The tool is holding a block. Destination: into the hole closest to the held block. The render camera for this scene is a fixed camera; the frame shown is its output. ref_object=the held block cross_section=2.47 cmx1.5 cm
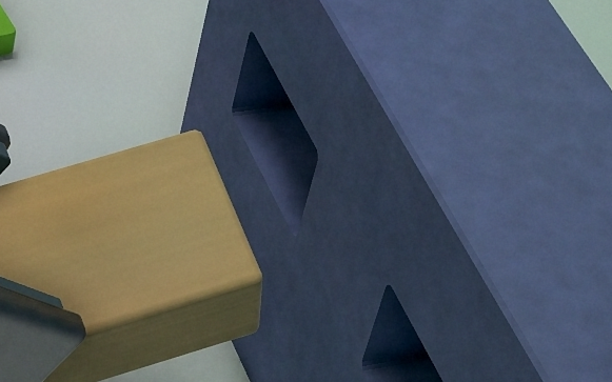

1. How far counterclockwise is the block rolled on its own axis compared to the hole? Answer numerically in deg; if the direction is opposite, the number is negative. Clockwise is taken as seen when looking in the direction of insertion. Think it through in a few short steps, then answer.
Across its leading end, its midline runs from [199, 154] to [263, 306]
Matched to the hole, that would run from [200, 164] to [263, 297]
So it's rolled about 10° clockwise
=> -10
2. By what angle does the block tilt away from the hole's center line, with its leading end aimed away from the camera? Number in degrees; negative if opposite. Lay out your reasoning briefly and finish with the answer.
If it were straight, the block would be seen about 69° from end-on
It's seen about 79° from end-on
Its tail end leans 79 - 69 = 10° farther from the camera, so its leading end points closer to the camera
=> -10
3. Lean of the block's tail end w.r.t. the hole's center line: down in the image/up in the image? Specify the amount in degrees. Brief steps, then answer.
Leading end at [230, 228]
20 mm back along its center line: [86, 272]
If it were straight, that would be at [87, 249]
The difference has a component of 23.2 px down in the image
At about 7.73 px/mm, that's 23.2 / 7.73 = 3.0 mm
Its tail end leans asin(3.0 / 20) = 9° that way, so its leading end points up in the image
=> Down, 9°
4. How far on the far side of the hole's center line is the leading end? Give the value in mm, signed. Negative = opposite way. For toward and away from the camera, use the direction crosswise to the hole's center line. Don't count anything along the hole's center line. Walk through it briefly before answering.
Leading end at [230, 228], hole at [272, 132]
Gap along the axis ≈ 12.5 mm
Pushed straight in, it lands at [317, 216]
Its miss has a component of 32.1 px closer to the camera
Scale that way ≈ 2.86 px/mm
Offset = 32.1 / 2.86 = 11.2 mm
=> -11.2
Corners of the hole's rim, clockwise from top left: [250, 27], [319, 154], [295, 240], [230, 112]
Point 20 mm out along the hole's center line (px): [138, 149]
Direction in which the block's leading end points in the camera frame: [0.95, -0.27, 0.19]
